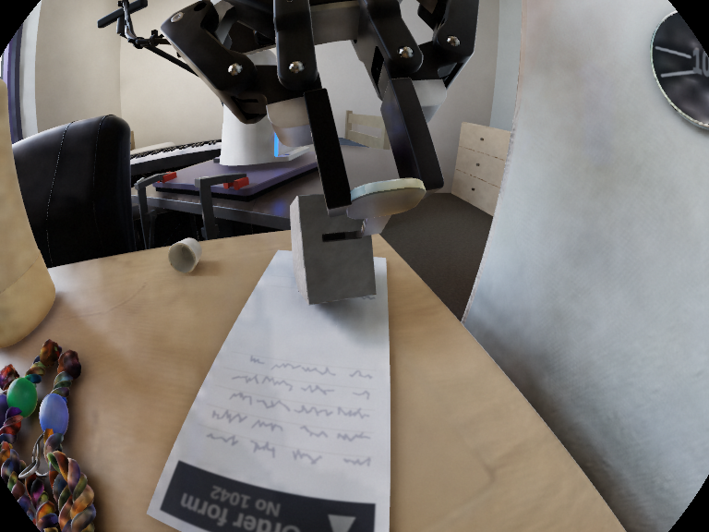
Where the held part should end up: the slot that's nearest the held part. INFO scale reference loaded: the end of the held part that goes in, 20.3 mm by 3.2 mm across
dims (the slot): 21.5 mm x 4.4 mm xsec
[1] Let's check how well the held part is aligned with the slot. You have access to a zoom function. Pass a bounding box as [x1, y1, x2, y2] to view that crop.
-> [290, 120, 520, 350]
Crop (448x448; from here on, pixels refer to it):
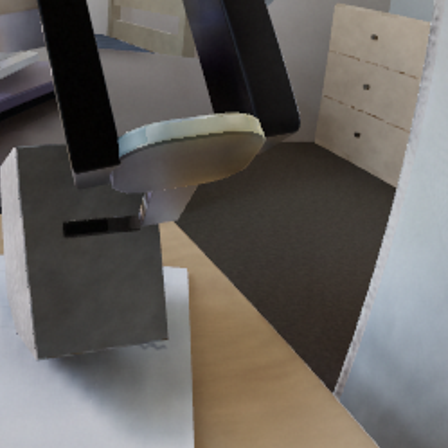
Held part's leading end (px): (158, 216)
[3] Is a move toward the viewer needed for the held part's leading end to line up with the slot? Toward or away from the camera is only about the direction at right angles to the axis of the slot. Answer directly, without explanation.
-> Yes
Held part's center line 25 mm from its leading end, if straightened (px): (207, 213)
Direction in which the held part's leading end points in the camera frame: [-0.03, 0.10, 0.99]
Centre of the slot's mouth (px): (102, 226)
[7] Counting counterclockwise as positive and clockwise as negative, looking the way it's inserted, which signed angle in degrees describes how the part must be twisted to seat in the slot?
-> -3.0°
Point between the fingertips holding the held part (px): (181, 159)
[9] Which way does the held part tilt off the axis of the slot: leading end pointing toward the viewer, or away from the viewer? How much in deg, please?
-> Away, 15.1 deg
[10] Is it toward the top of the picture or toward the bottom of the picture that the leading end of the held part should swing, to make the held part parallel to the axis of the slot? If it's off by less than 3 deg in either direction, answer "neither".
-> Up
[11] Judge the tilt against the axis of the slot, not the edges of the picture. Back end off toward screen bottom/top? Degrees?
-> Toward screen top, 12.3°
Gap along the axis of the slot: 2.7 cm
